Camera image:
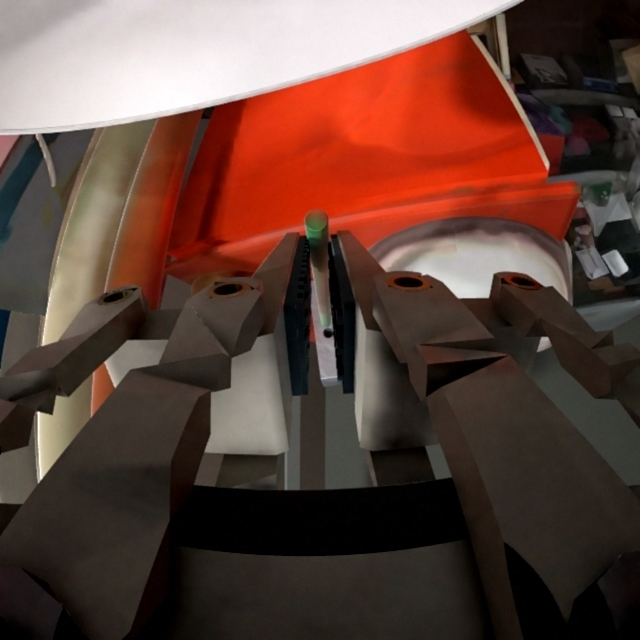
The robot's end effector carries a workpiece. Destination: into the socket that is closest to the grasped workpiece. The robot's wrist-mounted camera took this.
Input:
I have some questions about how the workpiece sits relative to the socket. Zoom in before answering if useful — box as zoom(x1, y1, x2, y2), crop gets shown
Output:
zoom(270, 280, 370, 380)
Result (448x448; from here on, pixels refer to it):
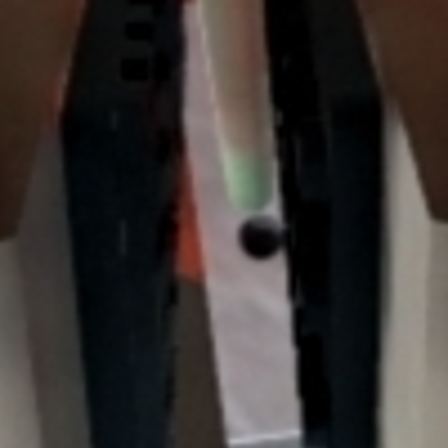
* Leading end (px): (250, 190)
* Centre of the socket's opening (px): (261, 237)
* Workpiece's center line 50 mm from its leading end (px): (241, 95)
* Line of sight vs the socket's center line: 15°
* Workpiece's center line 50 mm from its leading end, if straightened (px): (238, 63)
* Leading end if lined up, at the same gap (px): (257, 192)
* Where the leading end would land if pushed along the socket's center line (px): (255, 235)

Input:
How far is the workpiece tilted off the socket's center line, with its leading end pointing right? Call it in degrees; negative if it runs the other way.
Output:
0

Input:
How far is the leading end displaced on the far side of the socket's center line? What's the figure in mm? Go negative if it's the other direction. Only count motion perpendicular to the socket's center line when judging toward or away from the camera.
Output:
0

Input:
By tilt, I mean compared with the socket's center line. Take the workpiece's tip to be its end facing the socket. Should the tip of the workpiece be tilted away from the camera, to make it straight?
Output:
No

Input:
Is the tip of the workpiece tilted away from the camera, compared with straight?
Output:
Yes
